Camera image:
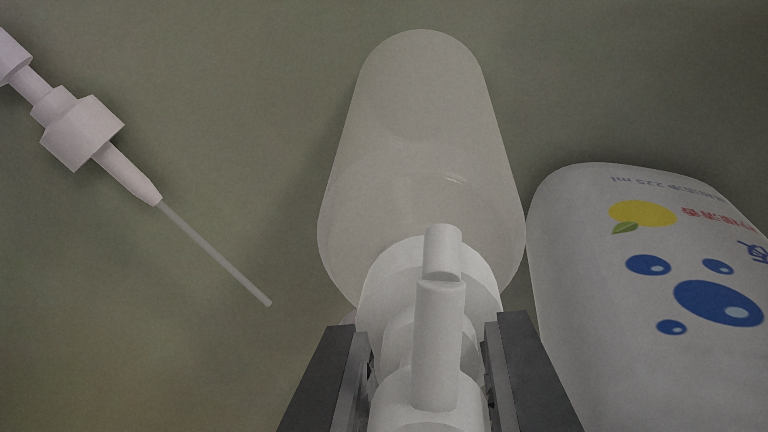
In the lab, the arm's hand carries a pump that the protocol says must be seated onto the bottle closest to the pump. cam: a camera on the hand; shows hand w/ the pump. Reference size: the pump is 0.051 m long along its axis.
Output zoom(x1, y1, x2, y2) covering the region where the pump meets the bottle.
zoom(230, 72, 590, 432)
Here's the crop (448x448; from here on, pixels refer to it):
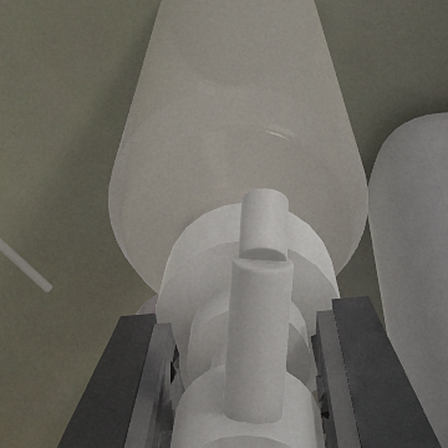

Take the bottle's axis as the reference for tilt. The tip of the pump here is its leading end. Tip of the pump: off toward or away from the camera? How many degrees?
Away, 12.7°

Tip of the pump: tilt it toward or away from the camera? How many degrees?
Toward, 12.7°

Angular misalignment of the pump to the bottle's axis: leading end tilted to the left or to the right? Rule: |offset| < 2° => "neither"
neither

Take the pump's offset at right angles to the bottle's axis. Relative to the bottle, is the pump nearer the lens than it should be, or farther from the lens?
Nearer

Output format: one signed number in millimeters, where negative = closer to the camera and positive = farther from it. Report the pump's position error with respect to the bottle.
-1.7

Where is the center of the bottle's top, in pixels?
[237, 247]

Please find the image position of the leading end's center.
[248, 281]

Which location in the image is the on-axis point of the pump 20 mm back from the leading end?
[249, 341]

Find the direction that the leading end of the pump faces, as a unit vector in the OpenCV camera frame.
[0.06, -0.26, 0.96]

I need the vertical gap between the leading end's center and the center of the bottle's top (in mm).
12.1

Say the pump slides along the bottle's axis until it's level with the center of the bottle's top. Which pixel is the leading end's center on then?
[248, 238]

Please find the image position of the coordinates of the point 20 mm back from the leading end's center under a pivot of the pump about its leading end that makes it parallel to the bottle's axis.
[251, 371]
